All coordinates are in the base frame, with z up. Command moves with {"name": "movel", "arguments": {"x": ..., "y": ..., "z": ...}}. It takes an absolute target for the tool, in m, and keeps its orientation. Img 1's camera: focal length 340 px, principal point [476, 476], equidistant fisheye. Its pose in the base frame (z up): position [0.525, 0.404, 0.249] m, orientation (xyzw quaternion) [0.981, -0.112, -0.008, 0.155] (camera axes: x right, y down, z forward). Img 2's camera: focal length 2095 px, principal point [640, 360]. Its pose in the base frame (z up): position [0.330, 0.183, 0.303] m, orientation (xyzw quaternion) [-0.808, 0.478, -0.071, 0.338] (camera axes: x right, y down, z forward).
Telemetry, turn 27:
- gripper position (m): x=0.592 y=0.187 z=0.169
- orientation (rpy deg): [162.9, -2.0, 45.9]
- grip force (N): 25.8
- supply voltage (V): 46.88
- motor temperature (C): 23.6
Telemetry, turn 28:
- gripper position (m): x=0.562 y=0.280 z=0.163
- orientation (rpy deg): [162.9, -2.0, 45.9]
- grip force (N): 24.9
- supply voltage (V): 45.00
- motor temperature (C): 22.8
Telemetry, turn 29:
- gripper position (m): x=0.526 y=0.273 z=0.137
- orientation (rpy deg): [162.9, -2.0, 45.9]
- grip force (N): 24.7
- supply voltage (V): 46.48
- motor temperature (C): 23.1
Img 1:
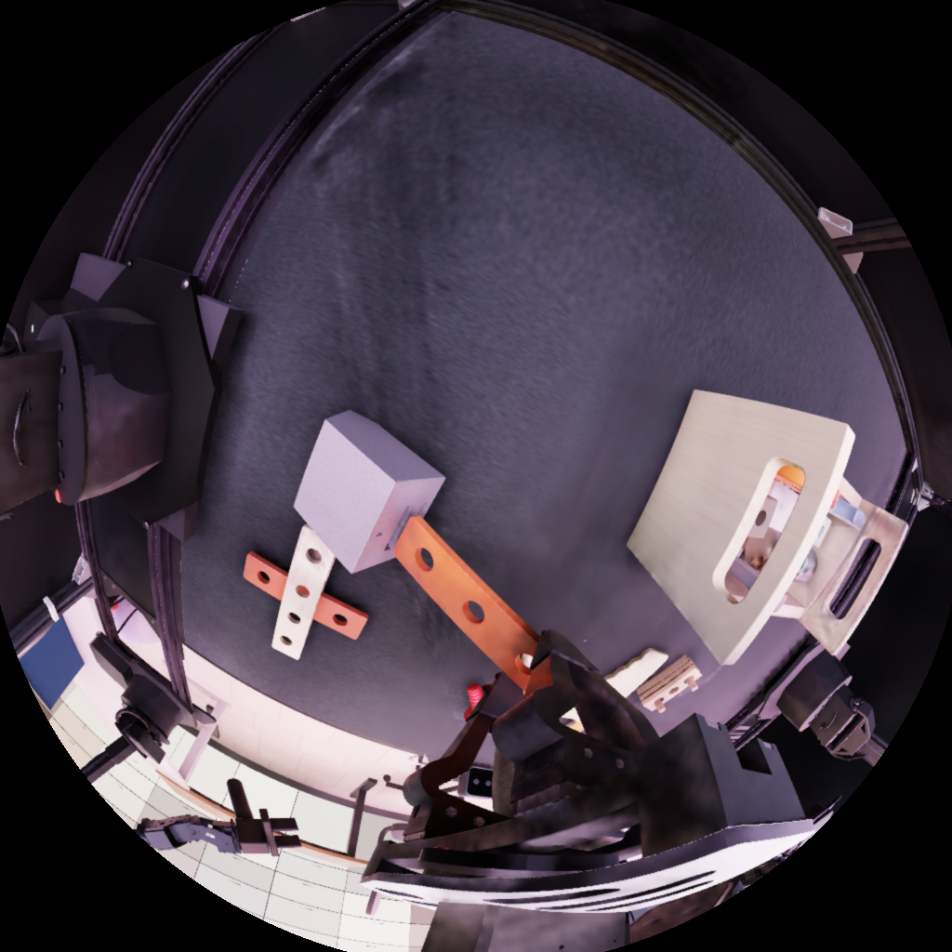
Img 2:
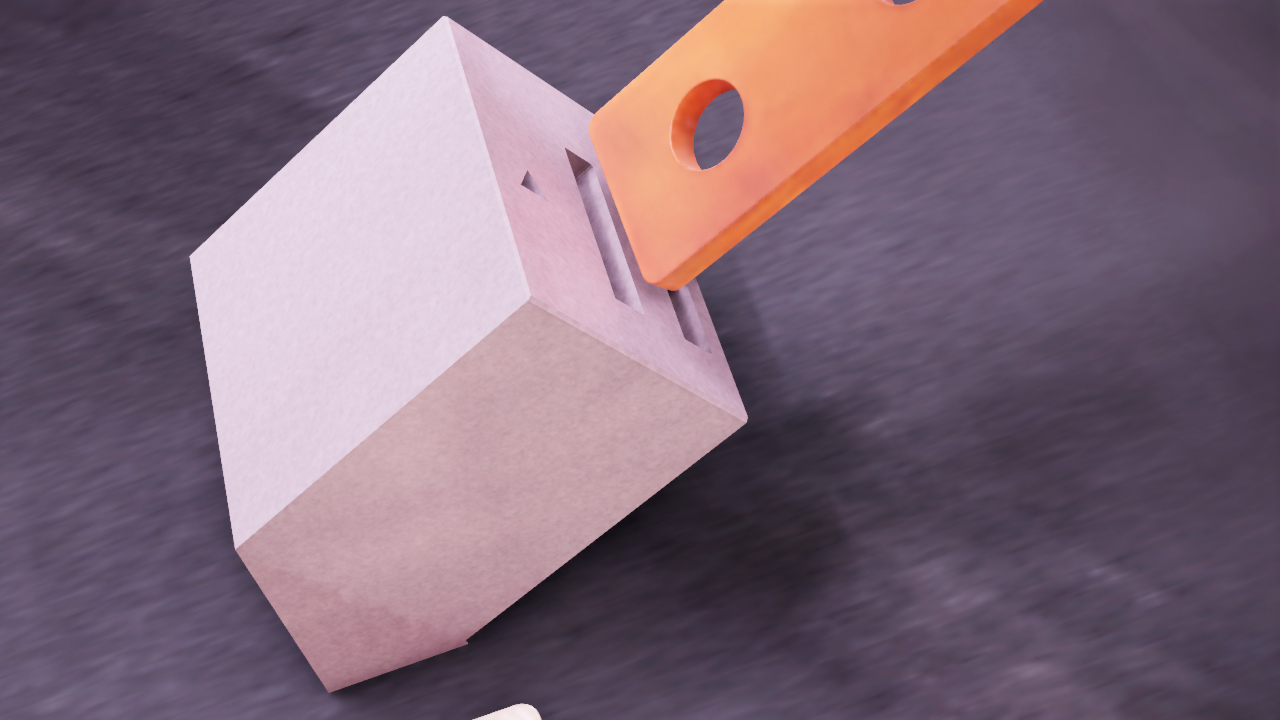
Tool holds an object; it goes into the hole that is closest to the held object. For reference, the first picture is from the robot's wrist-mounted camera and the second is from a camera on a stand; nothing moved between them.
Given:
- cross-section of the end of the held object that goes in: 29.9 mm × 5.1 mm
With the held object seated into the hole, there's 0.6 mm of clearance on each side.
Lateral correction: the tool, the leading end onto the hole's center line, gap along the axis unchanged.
{"name": "movel", "arguments": {"x": 0.526, "y": 0.273, "z": 0.137}}
